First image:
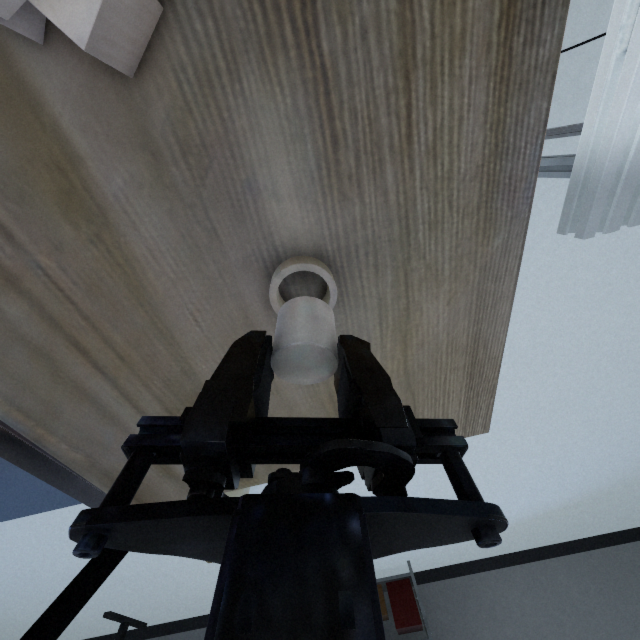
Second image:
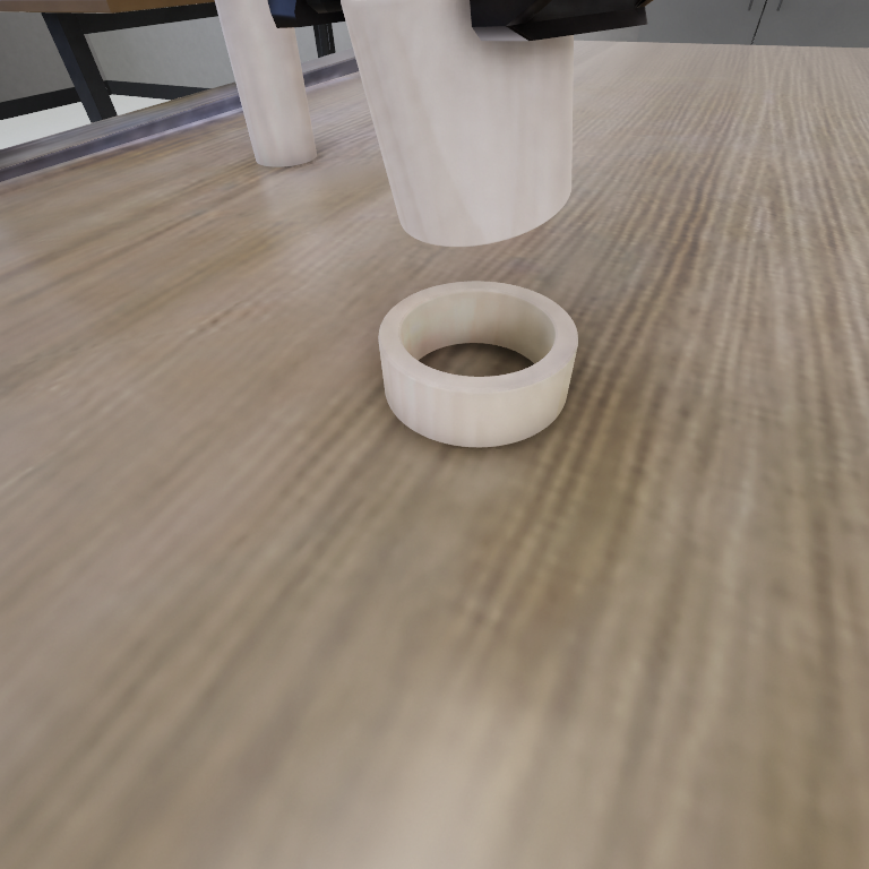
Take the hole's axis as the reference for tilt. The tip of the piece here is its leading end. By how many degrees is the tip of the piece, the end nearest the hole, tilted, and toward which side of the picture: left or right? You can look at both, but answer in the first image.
4° to the right
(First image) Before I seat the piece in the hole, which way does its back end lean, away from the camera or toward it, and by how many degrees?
Away from the camera, by 11 degrees.
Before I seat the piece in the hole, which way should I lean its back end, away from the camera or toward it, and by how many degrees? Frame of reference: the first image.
Toward the camera, by 11 degrees.
